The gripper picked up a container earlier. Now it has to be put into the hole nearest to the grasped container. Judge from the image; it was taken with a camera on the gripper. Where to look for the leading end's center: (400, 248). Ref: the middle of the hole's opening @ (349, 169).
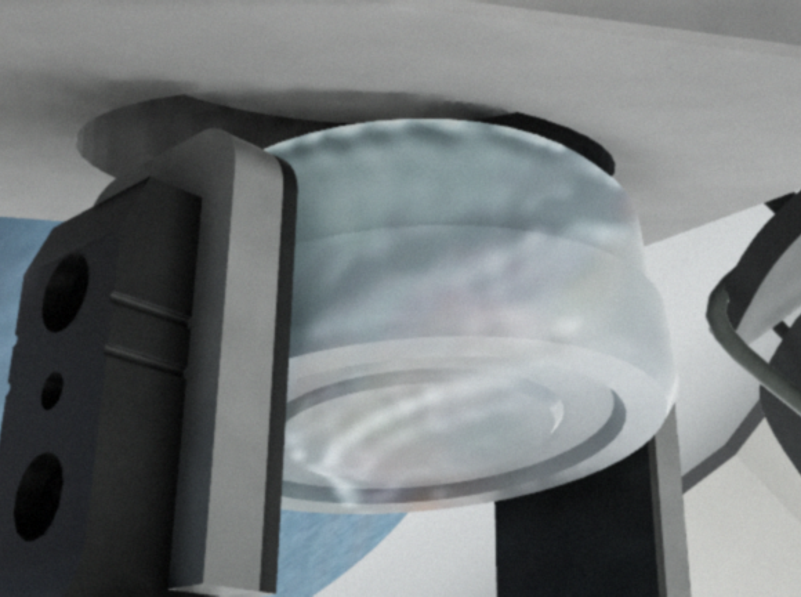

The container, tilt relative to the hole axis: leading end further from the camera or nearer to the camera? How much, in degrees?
Further, 19 degrees
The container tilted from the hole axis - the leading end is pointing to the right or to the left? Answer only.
Left
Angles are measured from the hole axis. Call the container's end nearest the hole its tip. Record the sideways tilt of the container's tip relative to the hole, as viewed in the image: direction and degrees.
Left, 5°
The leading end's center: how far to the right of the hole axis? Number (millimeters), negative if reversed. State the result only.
6
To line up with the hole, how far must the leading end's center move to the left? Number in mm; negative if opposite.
6
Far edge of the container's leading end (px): (399, 343)
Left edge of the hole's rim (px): (82, 157)
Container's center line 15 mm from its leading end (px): (410, 376)
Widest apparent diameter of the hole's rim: 539 px
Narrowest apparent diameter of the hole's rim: 130 px
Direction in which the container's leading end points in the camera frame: [-0.08, -0.89, 0.44]
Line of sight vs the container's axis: 61 degrees
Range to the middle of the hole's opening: 12.8 cm
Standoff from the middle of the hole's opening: 9 mm
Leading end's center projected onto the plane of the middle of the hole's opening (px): (403, 170)
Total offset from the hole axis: 6 mm
